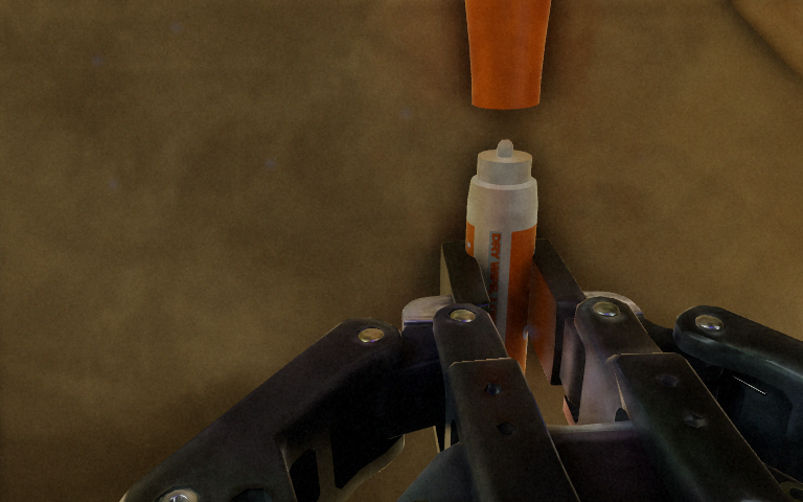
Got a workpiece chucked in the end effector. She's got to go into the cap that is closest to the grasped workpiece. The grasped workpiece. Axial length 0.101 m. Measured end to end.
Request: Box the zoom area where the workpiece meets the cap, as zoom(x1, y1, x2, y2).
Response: zoom(310, 0, 610, 300)
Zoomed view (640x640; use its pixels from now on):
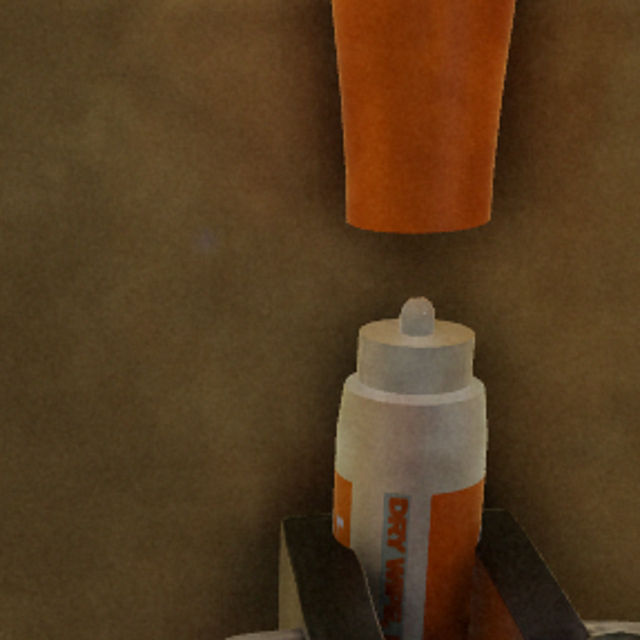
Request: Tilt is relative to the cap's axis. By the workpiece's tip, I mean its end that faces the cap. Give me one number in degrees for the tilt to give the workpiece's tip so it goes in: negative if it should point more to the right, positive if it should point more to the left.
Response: +2°
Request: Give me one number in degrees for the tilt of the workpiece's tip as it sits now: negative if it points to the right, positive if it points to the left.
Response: -2°
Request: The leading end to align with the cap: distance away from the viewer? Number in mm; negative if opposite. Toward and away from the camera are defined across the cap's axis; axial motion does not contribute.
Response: 1.6
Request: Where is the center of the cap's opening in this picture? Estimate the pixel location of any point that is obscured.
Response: (418, 218)
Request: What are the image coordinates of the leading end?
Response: (418, 297)
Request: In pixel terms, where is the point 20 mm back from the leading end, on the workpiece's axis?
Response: (409, 468)
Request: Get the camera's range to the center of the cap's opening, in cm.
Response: 15.4 cm
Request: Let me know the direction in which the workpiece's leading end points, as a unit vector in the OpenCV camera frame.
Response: [-0.01, -0.92, -0.40]
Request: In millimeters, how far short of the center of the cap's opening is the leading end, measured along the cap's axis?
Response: 8.3 mm
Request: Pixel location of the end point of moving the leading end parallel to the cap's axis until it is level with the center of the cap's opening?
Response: (420, 221)
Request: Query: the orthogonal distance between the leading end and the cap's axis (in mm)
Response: 1.6
